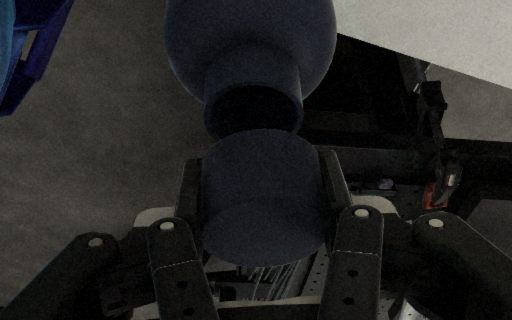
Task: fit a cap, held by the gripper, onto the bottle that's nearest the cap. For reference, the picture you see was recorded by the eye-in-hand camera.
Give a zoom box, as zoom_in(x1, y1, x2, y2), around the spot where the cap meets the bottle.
zoom_in(110, 50, 380, 320)
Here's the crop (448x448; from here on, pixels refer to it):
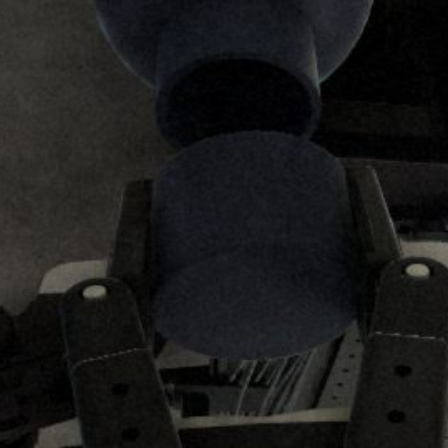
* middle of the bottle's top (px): (238, 113)
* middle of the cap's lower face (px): (249, 195)
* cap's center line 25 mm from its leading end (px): (256, 296)
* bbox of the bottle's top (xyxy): [154, 50, 320, 168]
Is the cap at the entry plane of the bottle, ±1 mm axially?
no
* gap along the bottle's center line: 17.8 mm
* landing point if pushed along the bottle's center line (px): (246, 134)
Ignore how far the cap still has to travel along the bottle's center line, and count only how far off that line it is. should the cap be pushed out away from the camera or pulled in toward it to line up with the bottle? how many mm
pulled in toward the camera, 6.7 mm
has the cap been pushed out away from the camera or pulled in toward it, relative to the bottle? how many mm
pushed out away from the camera, 6.7 mm
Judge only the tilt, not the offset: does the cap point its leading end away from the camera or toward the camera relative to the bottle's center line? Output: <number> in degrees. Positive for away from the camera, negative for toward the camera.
-1
